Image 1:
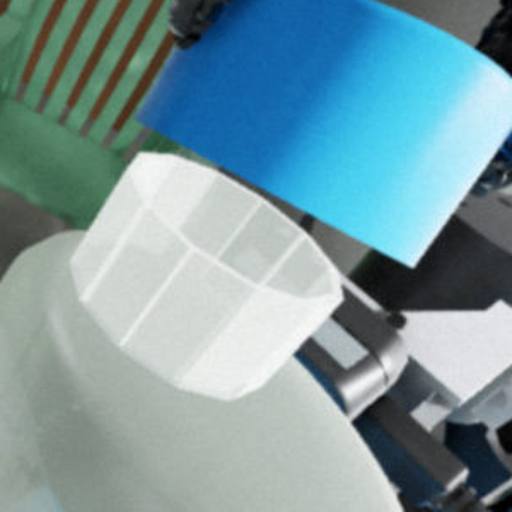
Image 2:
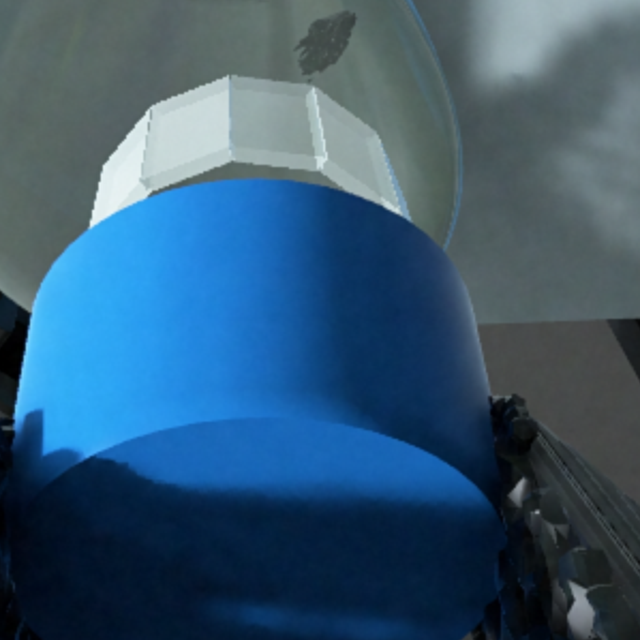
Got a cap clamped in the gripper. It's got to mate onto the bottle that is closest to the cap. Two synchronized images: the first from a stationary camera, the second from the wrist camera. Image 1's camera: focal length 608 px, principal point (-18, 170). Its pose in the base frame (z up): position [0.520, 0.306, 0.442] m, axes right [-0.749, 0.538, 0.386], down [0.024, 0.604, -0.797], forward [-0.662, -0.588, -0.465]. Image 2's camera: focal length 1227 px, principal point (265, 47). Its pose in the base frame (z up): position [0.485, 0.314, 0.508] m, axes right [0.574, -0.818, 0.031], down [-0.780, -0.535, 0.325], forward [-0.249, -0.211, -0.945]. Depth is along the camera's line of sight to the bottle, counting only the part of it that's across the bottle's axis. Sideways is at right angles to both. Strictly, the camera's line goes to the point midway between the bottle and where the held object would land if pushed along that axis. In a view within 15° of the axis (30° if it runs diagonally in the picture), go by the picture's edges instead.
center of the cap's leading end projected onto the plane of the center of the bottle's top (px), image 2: (251, 307)
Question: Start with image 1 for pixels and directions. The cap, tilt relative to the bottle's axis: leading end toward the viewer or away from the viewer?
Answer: toward
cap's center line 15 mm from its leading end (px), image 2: (256, 498)
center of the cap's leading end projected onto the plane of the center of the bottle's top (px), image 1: (234, 221)
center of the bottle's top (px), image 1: (232, 219)
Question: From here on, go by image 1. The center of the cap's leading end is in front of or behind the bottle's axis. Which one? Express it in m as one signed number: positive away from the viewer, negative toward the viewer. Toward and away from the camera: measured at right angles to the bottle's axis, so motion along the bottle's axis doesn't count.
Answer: -0.0003
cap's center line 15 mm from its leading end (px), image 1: (324, 86)
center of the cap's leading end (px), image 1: (260, 186)
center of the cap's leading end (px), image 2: (253, 344)
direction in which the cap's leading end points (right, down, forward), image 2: [-0.02, -0.58, 0.81]
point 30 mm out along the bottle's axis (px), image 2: (263, 543)
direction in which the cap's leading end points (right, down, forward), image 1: [-0.46, 0.87, 0.19]
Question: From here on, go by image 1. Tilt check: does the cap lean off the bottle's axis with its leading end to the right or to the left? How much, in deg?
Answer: 5° right
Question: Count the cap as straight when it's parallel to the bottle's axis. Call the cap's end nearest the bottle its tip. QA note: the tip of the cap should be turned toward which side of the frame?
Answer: Left
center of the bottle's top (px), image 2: (253, 310)
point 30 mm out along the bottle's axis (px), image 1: (381, 23)
